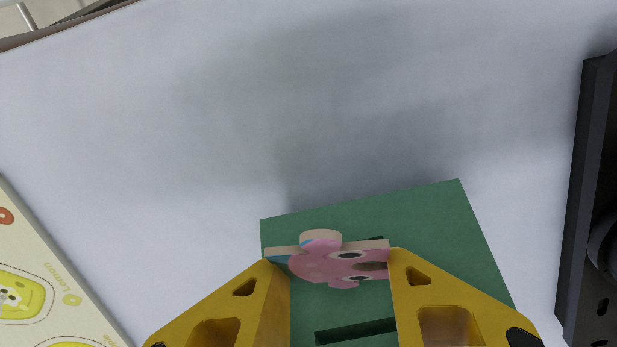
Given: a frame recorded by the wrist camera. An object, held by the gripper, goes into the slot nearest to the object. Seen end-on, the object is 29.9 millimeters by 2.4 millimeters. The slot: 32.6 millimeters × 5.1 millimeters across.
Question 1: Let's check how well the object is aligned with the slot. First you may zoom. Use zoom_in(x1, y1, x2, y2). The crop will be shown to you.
zoom_in(170, 37, 480, 347)
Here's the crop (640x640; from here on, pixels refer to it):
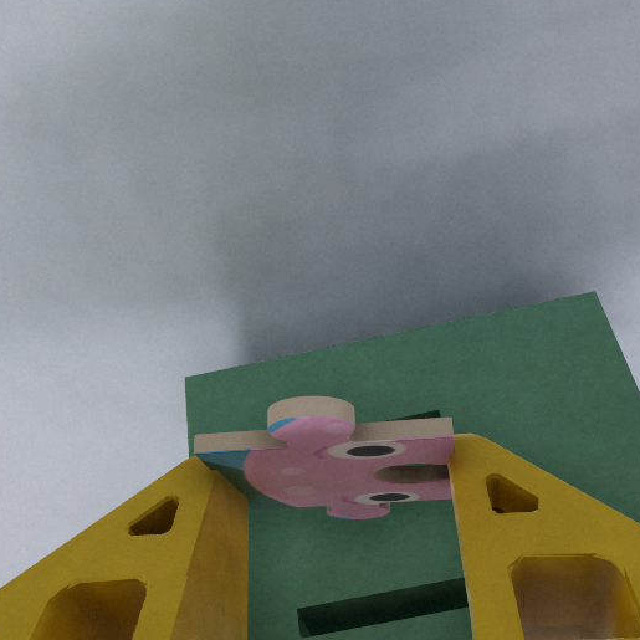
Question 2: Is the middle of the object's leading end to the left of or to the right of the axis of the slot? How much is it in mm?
0.4 mm left
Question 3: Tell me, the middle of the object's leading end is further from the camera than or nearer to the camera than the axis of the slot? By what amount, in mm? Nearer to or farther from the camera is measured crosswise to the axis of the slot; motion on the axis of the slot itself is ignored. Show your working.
Leading end at (361, 511), slot at (392, 605)
Gap along the axis ≈ 24.6 mm
Pushed straight in, it lands at (379, 570)
Its miss has a component of 37.7 px further from the camera
Scale that way ≈ 5.79 px/mm
Offset = 37.7 / 5.79 = 6.5 mm
=> 6.5 mm further
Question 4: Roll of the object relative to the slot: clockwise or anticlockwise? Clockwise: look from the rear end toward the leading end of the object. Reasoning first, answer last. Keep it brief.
Across its leading end, its midline runs from (339, 512) to (384, 510)
Matched to the slot, that would run from (339, 516) to (383, 507)
So it's rolled about 9° clockwise
=> Clockwise
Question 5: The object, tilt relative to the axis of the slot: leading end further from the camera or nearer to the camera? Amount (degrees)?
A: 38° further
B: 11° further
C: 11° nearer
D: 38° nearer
B
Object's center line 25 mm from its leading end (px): (338, 470)
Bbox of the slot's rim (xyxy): [296, 573, 490, 638]
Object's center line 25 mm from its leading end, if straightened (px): (338, 433)
